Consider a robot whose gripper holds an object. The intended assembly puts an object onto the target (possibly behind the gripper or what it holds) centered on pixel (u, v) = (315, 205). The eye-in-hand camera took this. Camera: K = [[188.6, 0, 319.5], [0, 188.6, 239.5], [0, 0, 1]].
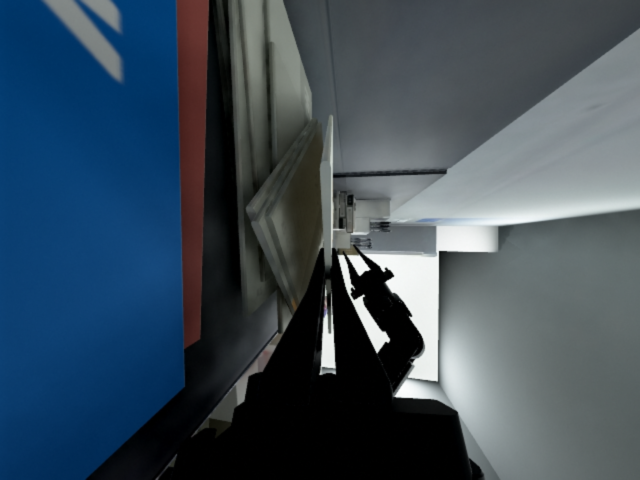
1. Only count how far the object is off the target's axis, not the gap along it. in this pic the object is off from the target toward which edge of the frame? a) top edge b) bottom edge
a
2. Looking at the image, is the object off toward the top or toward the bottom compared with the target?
It's off toward the top of the image.
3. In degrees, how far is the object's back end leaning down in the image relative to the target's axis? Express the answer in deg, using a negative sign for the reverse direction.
0
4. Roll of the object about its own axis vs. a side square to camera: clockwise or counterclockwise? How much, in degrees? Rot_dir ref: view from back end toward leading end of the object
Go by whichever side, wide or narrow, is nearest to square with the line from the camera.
27° counterclockwise
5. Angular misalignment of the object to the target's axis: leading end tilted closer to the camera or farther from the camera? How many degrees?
5° closer
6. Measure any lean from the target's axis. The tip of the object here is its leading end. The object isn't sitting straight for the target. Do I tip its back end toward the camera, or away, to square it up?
Toward
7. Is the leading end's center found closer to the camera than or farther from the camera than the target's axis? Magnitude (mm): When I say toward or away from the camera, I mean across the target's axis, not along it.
Can't tell exactly from this view: probably between 21.0 mm closer and 3.0 mm farther. I'd look again from closer, or from another side.
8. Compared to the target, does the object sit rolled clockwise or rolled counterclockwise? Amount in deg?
5° clockwise
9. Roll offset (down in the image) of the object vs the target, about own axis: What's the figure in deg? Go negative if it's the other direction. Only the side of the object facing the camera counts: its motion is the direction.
-5
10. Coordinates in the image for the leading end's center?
(328, 204)
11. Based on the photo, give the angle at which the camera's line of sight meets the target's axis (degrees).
79
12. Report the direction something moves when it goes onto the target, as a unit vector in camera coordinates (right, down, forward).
[-0.99, -0.02, 0.16]
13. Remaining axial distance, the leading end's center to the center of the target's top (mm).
15.1 mm
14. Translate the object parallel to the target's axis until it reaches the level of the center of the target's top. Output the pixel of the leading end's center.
(314, 204)
